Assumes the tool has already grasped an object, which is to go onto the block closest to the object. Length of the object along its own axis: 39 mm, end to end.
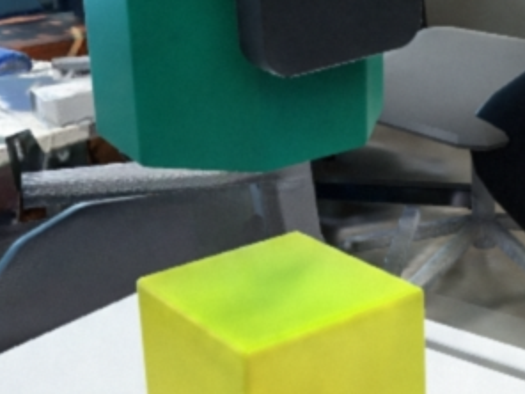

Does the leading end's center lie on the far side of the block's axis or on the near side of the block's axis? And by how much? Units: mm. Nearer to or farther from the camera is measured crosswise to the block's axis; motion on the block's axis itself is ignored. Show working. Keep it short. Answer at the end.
Leading end at [243, 122], block at [275, 282]
Gap along the axis ≈ 21.7 mm
Pushed straight on, it lands at [252, 267]
Its miss has a component of 15.7 px to the far side
Scale that way ≈ 2.82 px/mm
Offset = 15.7 / 2.82 = 5.6 mm
Final answer: Far side, 5.6 mm

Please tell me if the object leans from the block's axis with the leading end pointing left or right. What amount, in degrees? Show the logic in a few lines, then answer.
Leading end at [243, 122]
10 mm back along its center line: [239, 53]
If it were straight, that would be at [238, 52]
The difference has a component of 1.2 px right
At about 7.31 px/mm, that's 1.2 / 7.31 = 0.2 mm
Its tail end leans asin(0.2 / 10) = 1° that way, so its leading end points left
Final answer: Left, 1 deg

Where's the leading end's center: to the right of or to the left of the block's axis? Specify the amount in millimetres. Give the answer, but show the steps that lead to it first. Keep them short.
Leading end at [243, 122], block at [275, 282]
Gap along the axis ≈ 21.7 mm
Pushed straight on, it lands at [252, 267]
Its miss has a component of 21.3 px left
Scale that way ≈ 7.05 px/mm
Offset = 21.3 / 7.05 = 3.0 mm
Final answer: Left, 3.0 mm

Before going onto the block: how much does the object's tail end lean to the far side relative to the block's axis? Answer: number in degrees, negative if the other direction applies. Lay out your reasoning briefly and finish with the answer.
Leading end at [243, 122]
10 mm back along its center line: [239, 53]
If it were straight, that would be at [238, 52]
The difference has a component of 1.0 px to the near side
At about 1.37 px/mm, that's 1.0 / 1.37 = 0.7 mm
Its tail end leans asin(0.7 / 10) = 4° that way, so its leading end points to the far side
Final answer: -4

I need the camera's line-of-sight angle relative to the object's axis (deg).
71 deg

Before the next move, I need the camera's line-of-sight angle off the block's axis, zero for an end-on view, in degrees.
66 deg

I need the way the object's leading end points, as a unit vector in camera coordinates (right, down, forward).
[0.05, 0.95, 0.30]

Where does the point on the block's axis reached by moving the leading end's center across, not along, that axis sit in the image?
[266, 131]
